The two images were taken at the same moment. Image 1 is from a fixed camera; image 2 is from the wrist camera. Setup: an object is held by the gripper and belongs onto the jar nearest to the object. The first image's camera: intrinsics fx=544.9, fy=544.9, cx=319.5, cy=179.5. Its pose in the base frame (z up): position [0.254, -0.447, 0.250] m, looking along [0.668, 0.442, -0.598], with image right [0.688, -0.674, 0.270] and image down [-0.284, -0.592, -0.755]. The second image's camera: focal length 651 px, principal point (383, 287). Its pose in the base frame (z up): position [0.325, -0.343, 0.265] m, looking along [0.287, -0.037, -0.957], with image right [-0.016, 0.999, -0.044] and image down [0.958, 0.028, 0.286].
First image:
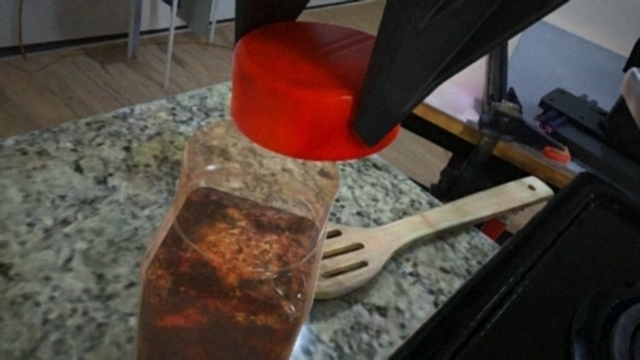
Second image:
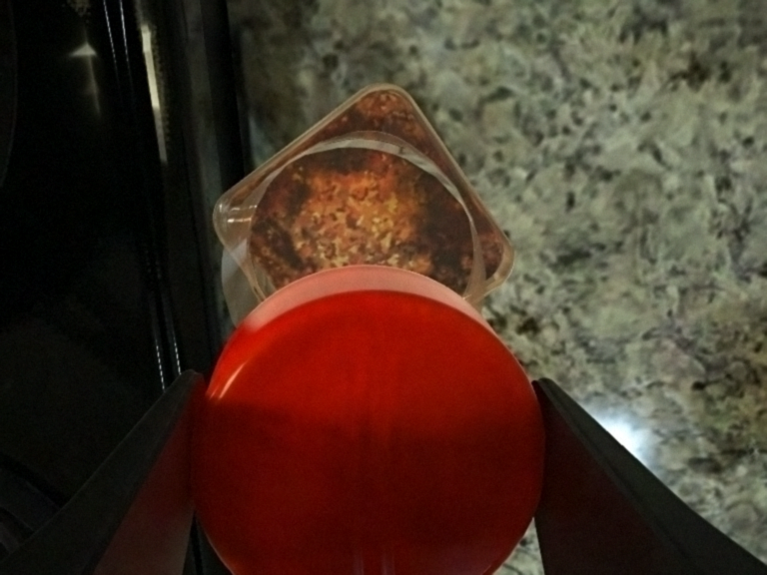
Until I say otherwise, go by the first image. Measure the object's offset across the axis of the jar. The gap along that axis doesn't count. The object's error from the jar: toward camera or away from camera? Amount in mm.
Away from camera, 19.5 mm.
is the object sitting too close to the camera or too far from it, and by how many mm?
too far from the camera, 19.5 mm
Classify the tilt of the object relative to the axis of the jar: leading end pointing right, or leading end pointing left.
Right
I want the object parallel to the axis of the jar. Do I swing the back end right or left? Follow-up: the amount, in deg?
Right, 10 degrees
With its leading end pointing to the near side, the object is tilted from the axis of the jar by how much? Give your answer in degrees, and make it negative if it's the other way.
1
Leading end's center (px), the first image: (315, 113)
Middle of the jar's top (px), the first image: (264, 162)
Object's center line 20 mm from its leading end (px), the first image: (322, 58)
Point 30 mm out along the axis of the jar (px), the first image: (286, 81)
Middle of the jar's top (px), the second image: (352, 282)
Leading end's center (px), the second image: (364, 416)
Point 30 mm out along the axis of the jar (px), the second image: (334, 339)
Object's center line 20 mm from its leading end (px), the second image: (372, 466)
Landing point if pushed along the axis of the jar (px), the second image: (368, 390)
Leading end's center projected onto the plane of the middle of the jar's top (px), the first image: (307, 140)
